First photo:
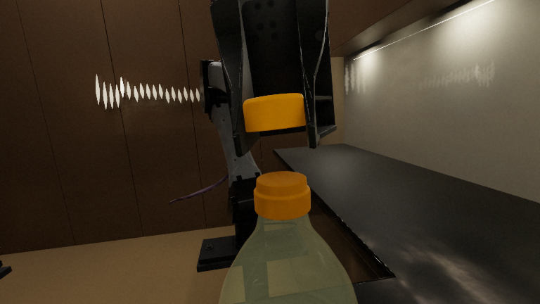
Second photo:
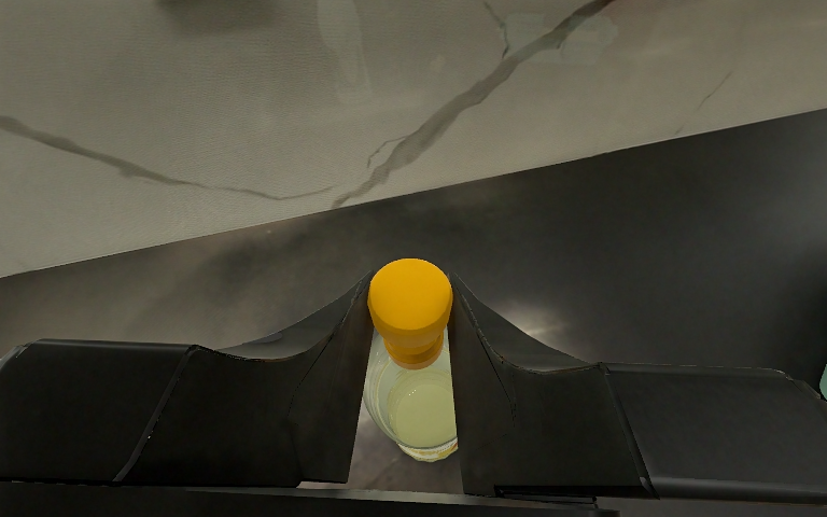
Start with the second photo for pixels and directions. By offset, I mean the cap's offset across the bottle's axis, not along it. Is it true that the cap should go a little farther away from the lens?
Yes
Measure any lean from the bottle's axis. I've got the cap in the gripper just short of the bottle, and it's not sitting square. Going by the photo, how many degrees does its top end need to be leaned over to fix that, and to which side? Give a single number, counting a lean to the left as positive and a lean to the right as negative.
3°
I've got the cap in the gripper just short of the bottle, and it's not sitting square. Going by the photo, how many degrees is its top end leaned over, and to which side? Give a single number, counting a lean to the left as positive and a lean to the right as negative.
-3°
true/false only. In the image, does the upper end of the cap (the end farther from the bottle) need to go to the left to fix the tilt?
true
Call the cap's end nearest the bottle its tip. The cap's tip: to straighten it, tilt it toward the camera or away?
Toward, by 3°.
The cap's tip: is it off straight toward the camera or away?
Away, by 3°.
